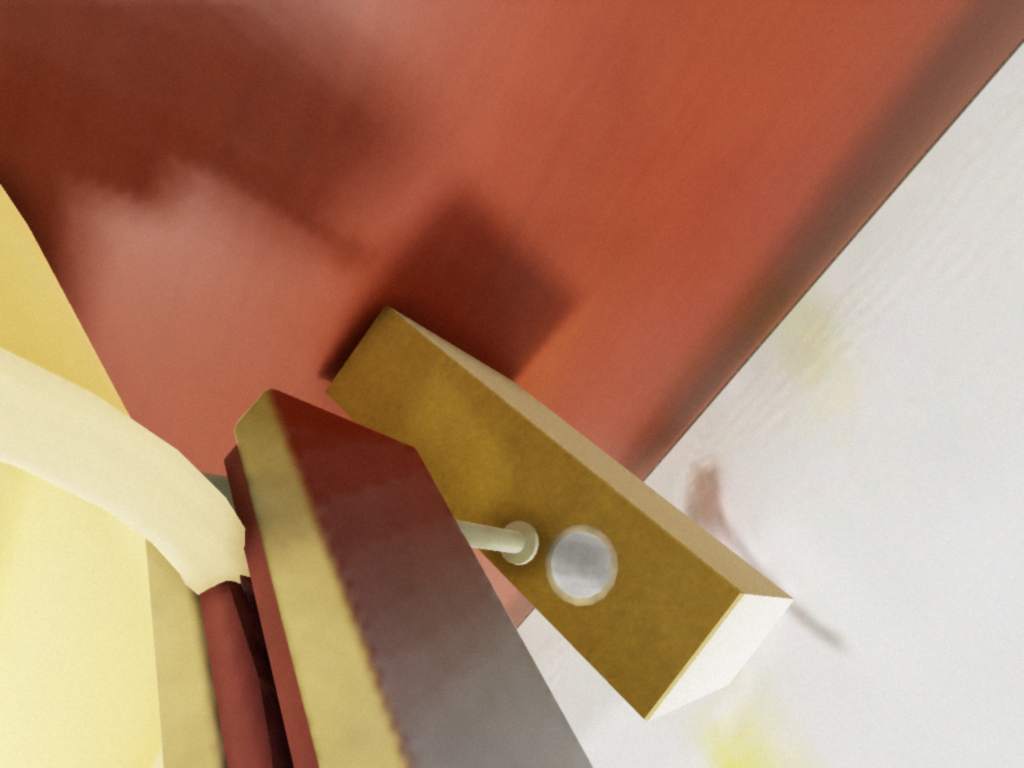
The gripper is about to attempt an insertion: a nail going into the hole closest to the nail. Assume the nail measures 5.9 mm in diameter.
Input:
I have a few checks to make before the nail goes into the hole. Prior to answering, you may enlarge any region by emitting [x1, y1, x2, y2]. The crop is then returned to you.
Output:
[390, 450, 650, 710]
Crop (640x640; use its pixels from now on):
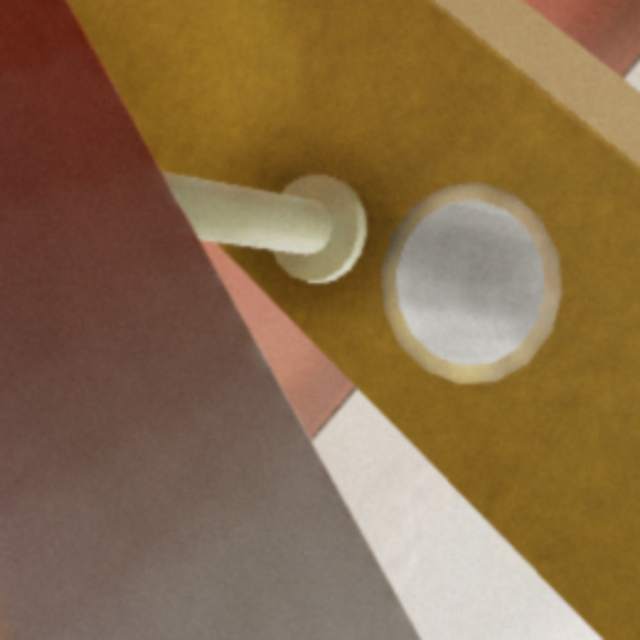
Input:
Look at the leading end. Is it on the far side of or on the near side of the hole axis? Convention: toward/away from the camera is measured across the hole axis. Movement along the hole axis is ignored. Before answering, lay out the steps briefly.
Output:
Leading end at (321, 228), hole at (469, 281)
Gap along the axis ≈ 6.2 mm
Pushed straight in, it lands at (368, 237)
Its miss has a component of 105.8 px to the far side
Scale that way ≈ 15.43 px/mm
Offset = 105.8 / 15.43 = 6.9 mm
=> far side
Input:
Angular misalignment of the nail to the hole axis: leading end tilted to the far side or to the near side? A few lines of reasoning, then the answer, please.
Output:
Leading end at (321, 228)
10 mm back along its center line: (222, 212)
If it were straight, that would be at (232, 213)
The difference has a component of 9.7 px to the far side
At about 16.36 px/mm, that's 9.7 / 16.36 = 0.6 mm
Its back end leans asin(0.6 / 10) = 3° that way, so its leading end points to the near side
=> near side
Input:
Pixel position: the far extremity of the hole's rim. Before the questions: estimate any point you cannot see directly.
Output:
(396, 269)
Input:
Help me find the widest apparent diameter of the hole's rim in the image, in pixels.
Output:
166 px
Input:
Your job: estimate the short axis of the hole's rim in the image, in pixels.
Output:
147 px
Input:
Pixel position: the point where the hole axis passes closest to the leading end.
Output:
(425, 275)
